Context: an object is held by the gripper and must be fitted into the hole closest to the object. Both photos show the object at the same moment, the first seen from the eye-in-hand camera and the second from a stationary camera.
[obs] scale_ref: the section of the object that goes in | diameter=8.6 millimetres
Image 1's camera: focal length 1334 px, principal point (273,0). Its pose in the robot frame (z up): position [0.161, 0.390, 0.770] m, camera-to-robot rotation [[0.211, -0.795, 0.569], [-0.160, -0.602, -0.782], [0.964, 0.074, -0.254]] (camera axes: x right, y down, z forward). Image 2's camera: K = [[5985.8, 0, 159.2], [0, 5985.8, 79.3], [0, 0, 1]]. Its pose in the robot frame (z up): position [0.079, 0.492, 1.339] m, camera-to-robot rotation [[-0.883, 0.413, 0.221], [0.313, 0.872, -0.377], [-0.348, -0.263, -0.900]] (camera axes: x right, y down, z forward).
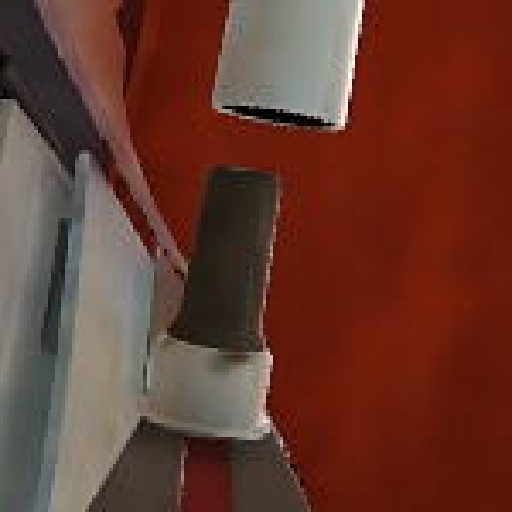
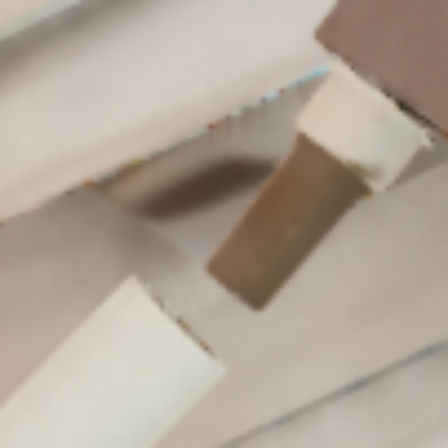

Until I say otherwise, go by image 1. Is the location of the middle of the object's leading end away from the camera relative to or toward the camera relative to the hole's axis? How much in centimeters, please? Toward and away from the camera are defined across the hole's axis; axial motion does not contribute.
0.02 cm toward
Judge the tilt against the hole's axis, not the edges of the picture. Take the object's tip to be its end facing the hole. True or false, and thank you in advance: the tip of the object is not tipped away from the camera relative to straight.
True
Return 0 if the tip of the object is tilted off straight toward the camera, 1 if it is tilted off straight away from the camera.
0
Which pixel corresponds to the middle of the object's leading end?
(246,170)
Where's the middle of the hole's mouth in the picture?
(277,117)
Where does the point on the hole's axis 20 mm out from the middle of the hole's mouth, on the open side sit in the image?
(248,298)
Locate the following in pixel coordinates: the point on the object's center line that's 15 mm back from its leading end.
(222,305)
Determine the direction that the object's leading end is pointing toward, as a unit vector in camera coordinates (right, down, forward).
[0.17, -0.98, 0.07]
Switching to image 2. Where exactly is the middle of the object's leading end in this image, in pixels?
(230,291)
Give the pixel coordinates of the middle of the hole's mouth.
(179,322)
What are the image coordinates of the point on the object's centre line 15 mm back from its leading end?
(314,186)
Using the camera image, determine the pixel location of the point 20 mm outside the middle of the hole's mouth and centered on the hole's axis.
(305,194)
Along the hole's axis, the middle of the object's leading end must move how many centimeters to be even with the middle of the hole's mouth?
0.64 cm
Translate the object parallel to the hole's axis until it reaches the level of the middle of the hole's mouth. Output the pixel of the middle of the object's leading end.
(190,332)
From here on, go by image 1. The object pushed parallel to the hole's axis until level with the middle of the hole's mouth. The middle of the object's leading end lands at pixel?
(255,113)
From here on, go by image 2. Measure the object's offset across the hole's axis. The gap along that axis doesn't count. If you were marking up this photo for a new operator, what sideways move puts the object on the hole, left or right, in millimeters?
Left, 1.7 mm
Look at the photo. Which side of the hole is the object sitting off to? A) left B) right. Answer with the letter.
B
